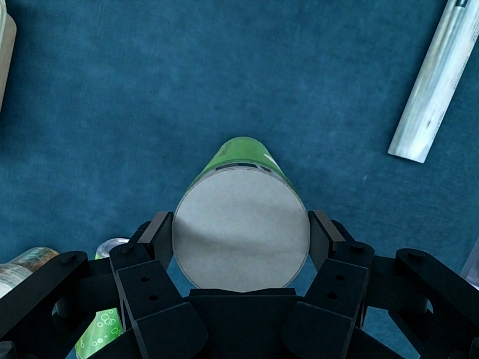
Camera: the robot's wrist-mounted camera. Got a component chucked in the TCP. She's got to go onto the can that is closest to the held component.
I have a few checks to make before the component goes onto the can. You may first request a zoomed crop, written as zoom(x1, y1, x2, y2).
zoom(110, 149, 320, 359)
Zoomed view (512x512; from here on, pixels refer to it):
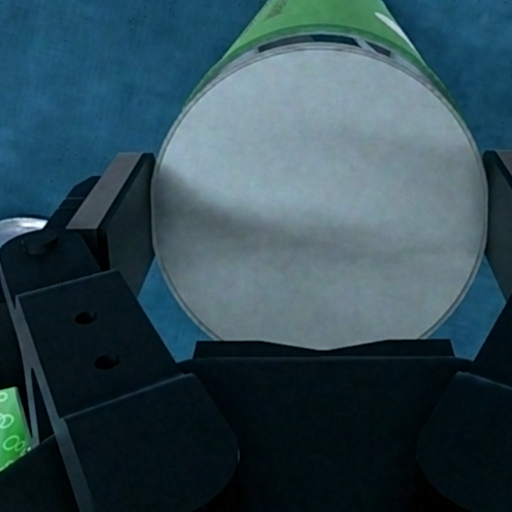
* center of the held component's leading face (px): (319, 204)
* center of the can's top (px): (320, 180)
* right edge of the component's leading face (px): (482, 210)
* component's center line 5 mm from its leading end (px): (319, 212)
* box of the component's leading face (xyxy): [156, 43, 481, 357]
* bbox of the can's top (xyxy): [166, 26, 475, 321]
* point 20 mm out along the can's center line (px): (318, 216)
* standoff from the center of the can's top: 5.1 mm
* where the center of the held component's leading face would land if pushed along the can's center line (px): (319, 196)
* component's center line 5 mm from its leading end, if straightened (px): (318, 214)
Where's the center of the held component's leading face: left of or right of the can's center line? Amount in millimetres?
0.0 mm
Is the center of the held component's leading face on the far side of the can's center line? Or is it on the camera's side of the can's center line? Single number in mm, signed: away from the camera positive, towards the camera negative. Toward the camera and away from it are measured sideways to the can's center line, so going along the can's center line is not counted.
3.7
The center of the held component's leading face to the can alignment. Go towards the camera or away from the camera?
towards
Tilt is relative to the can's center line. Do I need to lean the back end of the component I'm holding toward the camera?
No.
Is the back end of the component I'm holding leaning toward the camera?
Yes.
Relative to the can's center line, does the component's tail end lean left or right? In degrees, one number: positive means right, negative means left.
1
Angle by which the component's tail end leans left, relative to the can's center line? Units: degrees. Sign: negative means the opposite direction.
-1
